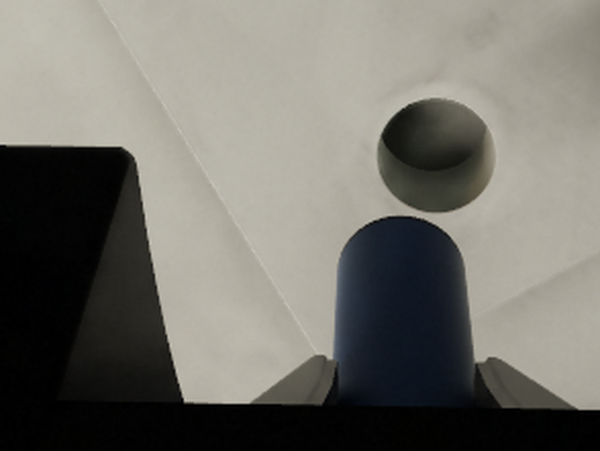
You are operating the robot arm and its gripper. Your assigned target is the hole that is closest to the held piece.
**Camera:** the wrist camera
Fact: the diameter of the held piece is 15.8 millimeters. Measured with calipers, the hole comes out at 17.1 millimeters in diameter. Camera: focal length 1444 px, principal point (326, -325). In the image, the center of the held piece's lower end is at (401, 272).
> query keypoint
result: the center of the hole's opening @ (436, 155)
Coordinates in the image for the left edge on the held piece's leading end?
(337, 276)

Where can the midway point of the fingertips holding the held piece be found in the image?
(398, 392)

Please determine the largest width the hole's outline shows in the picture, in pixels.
118 px

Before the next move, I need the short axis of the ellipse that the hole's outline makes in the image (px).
112 px

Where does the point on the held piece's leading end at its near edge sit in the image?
(396, 213)

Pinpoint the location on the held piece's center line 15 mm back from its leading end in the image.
(403, 348)

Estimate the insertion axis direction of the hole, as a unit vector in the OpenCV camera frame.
[0.03, -0.09, 1.00]

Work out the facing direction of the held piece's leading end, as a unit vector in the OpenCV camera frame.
[0.04, -0.16, 0.99]

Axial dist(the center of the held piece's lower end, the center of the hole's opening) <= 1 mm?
no

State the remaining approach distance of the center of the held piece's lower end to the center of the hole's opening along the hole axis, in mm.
33.6 mm

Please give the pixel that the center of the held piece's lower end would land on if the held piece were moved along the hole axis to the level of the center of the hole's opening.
(396, 156)

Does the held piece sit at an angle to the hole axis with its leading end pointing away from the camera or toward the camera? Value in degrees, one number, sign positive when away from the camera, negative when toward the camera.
-4

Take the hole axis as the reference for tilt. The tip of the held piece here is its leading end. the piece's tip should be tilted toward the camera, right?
no

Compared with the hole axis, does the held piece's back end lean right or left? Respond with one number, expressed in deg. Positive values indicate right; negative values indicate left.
-1

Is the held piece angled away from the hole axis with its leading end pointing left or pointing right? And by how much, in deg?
right, 1°
